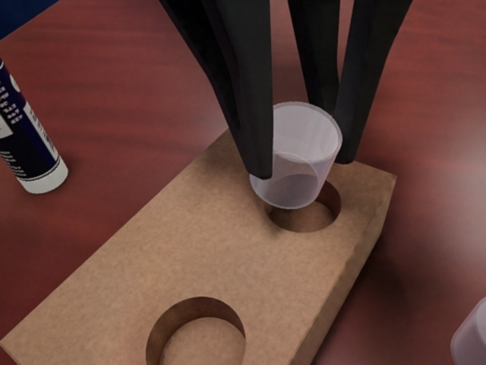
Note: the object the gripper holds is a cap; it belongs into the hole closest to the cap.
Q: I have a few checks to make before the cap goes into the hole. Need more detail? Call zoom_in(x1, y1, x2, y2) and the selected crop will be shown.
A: zoom_in(200, 80, 390, 270)
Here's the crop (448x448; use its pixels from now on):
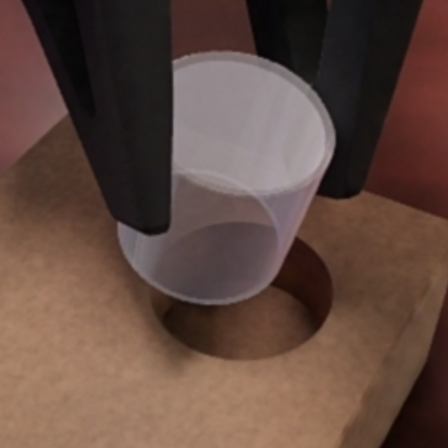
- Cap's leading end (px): [201, 233]
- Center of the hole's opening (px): [239, 286]
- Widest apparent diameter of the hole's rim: 184 px
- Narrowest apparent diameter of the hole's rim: 138 px
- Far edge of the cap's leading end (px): [204, 169]
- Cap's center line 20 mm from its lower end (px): [230, 142]
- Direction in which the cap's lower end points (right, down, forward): [-0.09, 0.58, 0.81]
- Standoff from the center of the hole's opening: 12.0 mm
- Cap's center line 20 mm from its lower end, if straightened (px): [199, 127]
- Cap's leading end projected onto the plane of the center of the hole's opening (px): [202, 286]
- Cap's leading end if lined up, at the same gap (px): [241, 233]

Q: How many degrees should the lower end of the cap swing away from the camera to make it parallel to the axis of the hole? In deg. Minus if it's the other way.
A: -7

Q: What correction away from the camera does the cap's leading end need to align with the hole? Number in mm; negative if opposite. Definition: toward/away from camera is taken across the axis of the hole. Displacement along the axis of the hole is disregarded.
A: 0.0

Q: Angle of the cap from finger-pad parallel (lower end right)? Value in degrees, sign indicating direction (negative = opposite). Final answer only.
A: 0

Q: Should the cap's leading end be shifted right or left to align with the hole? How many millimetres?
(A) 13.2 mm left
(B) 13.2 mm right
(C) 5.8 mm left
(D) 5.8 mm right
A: D

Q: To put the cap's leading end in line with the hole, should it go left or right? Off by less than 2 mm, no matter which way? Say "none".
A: Right

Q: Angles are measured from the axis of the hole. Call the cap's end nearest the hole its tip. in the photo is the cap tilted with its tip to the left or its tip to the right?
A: left

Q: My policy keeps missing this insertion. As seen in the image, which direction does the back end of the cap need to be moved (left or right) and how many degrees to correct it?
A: Left, 12 degrees
